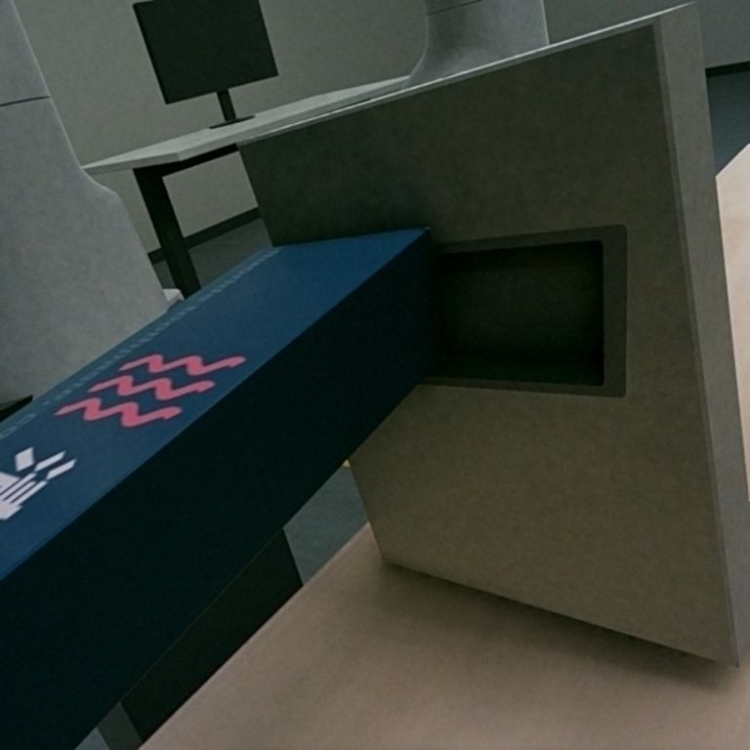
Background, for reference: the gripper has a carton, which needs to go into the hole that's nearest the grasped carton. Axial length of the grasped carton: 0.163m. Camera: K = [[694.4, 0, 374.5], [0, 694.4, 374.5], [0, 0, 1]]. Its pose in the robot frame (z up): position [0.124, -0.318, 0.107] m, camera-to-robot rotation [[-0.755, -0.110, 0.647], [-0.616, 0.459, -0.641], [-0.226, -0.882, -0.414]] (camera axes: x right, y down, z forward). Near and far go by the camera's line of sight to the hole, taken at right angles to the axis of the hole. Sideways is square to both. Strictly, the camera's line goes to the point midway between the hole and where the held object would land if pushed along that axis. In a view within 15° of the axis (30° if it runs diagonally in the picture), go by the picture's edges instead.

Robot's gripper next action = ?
Swing the carton's back end 5° toward the top of the picture, pivoting on its leading end. Shift the carton 0.0200 m toward the bottom of the picture and 0.0251 m toward the viewer. Then push it straight in.
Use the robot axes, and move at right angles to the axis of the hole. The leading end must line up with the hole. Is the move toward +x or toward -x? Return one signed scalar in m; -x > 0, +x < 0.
0.0317
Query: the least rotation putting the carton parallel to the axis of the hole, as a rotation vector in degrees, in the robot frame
[5, 0, -1]
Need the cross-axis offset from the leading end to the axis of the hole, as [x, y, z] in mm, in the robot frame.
[-31.7, 0.0, -5.4]
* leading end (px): (351, 294)
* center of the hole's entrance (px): (480, 318)
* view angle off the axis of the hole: 40°
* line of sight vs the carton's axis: 49°
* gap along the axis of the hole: 0.0033 m
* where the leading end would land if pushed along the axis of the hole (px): (360, 289)
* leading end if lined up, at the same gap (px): (472, 324)
